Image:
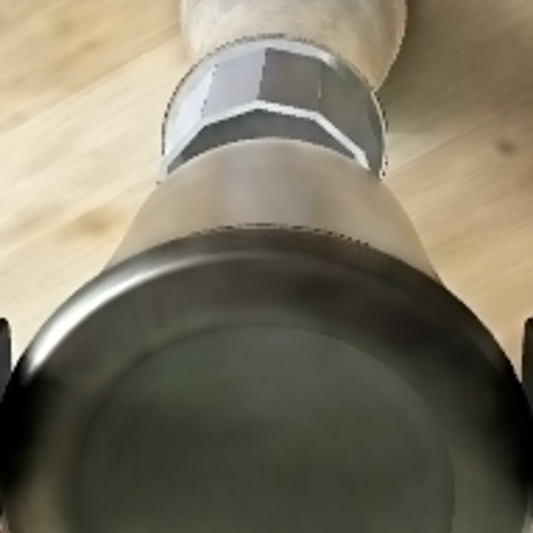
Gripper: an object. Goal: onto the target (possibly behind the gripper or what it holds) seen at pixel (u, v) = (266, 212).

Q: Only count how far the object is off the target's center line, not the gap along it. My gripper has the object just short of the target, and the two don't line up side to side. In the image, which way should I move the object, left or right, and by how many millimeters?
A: Left, 2.4 mm
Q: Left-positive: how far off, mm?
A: -2.4 mm
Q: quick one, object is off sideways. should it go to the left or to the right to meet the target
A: to the left
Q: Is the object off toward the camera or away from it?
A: toward
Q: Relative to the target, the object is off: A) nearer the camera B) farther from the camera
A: A
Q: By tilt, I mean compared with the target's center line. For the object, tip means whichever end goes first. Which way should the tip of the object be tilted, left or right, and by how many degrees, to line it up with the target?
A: Right, 1.5 degrees
